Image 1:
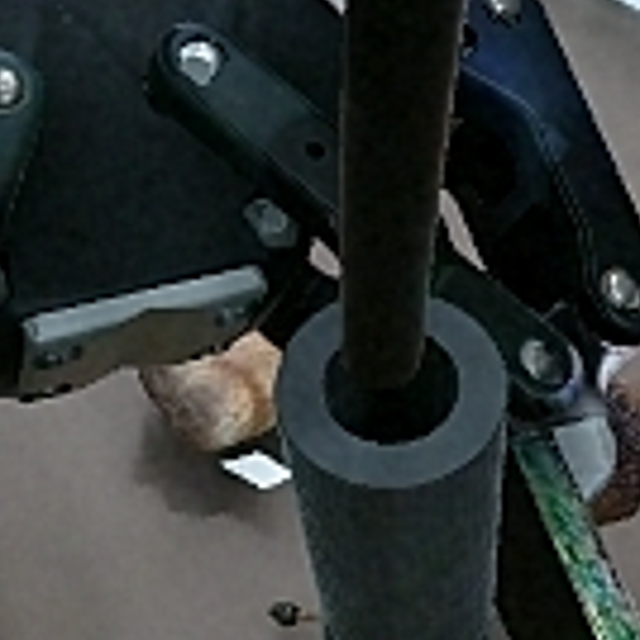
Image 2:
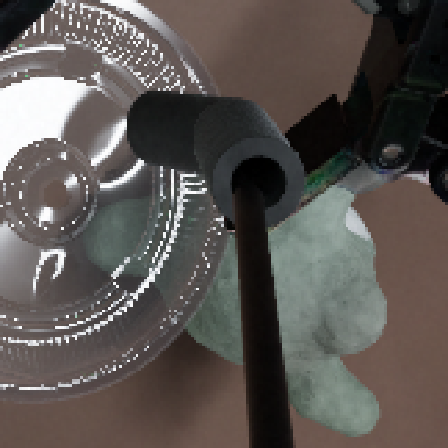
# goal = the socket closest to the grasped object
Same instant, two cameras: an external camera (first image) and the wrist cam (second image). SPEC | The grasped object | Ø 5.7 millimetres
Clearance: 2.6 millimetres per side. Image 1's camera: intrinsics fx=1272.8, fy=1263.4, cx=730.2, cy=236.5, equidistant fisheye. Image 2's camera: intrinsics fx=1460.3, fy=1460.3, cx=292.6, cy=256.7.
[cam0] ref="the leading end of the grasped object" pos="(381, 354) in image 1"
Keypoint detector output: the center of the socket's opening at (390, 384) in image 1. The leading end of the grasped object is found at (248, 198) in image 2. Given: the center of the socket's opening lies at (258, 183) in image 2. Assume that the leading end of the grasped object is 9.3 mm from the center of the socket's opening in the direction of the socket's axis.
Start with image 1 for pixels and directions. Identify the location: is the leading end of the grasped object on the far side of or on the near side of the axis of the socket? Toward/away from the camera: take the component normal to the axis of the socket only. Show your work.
Image 1: leading end at (381, 354), socket at (390, 384)
Image 2: leading end at (248, 198), socket at (258, 183)
Let g be the gap along the axis, d the offset away from image 1's camera, and s the offset to the right in image 1
s ≈ -0.5 mm
In image 1 it looks 2.2 mm out along the axis: 0.53 g + 0.85 d = 2.2
In image 2 it looks -3.2 mm across the axis (right is positive): 1.0 d - 0.1 s = -3.2
Solving: g = 9.4 mm, d = -3.2 mm
Answer: Near side
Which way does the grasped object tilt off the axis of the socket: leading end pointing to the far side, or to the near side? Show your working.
If it were straight, the grasped object would be seen about 33° from end-on
It's seen about 27° from end-on
Its rear end leans 33 - 27 = 6° to the near side, so its leading end points to the far side
Answer: Far side
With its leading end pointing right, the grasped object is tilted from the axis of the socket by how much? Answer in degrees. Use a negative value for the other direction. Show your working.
Leading end at (381, 354)
30 mm back along its center line: (397, 89)
If it were straight, that would be at (368, 41)
The difference has a component of 28.2 px right
At about 19.04 px/mm, that's 28.2 / 19.04 = 1.5 mm
Its rear end leans asin(1.5 / 30) = 3° that way, so its leading end points left
Answer: -3
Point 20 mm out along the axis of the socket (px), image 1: (382, 223)
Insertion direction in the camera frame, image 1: [-0.19, 0.62, 0.76]
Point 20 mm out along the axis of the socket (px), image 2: (272, 208)
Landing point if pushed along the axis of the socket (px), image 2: (242, 187)
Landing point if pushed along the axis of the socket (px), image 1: (386, 419)
